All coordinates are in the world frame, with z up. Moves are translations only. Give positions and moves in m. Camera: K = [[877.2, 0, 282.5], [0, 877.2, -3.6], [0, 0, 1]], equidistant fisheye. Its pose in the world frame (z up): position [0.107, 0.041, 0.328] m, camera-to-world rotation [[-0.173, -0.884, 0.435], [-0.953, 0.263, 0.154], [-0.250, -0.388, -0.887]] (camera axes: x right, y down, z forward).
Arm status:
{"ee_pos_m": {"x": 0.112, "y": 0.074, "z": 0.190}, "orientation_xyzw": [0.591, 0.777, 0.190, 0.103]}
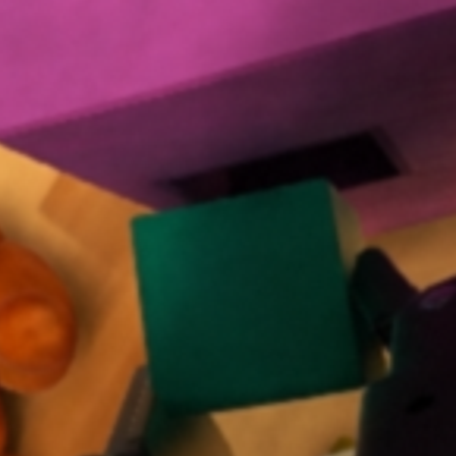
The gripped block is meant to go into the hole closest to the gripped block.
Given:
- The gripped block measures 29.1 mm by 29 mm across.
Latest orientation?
[0.591, 0.777, 0.190, 0.103]
